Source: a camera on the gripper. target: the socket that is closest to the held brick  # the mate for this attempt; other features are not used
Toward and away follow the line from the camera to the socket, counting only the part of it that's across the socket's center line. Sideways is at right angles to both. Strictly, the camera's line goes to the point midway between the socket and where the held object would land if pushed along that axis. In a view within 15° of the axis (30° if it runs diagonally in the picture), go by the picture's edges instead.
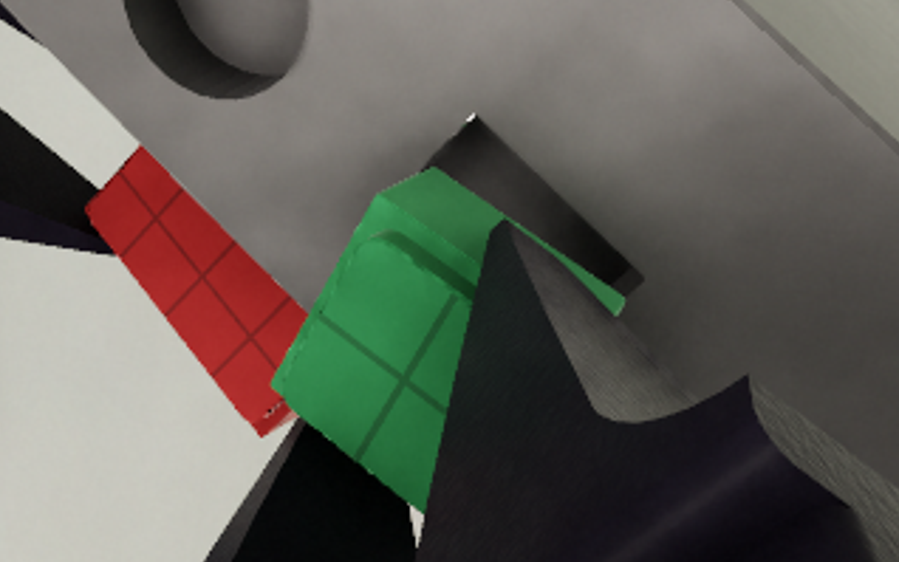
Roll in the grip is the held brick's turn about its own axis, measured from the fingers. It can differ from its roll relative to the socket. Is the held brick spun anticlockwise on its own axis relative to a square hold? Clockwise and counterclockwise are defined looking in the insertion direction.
Yes

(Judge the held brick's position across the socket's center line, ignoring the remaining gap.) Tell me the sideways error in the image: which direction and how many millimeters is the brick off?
Right, 3 mm

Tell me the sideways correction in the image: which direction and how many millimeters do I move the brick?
Left, 3 mm

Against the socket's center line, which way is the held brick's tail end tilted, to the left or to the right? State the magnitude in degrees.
Left, 6°

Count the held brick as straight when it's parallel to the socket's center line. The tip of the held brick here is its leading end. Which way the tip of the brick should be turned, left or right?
It should be turned to the left.

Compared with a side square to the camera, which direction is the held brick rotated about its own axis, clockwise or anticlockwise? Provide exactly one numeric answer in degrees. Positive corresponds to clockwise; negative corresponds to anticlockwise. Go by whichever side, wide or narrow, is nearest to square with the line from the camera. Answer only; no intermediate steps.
-15

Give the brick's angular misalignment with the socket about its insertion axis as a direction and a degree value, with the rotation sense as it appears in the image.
anticlockwise 14 deg

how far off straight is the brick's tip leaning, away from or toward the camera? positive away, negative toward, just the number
+8°

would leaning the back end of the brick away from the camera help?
yes
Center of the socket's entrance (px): (485, 264)
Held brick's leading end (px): (470, 321)
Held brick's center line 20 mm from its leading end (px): (417, 369)
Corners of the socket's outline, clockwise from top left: (473, 112), (646, 279), (496, 407), (341, 251)
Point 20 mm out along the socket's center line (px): (438, 326)
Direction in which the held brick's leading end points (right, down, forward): [0.41, -0.09, 0.91]
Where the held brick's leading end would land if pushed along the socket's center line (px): (501, 277)
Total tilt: 10°
